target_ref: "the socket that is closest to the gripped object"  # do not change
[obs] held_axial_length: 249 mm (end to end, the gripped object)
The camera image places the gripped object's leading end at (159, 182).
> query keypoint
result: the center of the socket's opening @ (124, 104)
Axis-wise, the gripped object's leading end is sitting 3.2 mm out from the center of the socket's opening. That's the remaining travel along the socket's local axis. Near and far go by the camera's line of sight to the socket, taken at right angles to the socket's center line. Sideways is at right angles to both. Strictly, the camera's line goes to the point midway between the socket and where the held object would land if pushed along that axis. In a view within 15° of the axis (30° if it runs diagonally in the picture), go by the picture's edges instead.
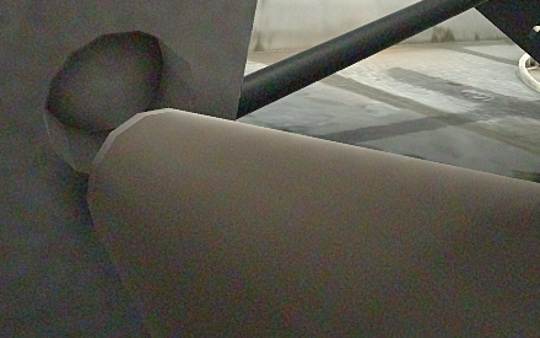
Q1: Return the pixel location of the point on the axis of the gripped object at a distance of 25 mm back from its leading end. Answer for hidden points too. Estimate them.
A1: (205, 211)
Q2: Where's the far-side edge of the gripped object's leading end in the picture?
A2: (198, 240)
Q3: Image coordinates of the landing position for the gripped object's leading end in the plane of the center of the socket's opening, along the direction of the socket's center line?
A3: (155, 174)
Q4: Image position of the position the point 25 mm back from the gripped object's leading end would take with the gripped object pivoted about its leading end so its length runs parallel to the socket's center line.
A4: (204, 258)
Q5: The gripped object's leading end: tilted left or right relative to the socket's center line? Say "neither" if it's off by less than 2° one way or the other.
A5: left
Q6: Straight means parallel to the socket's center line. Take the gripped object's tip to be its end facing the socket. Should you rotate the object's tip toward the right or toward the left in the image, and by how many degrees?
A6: Toward the right, 8°
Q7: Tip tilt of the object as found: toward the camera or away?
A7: As found, the tip is tilted 12° away from the camera.
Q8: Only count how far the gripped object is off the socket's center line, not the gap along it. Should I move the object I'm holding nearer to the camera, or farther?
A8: I should move it nearer.
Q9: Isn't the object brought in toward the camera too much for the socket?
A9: No
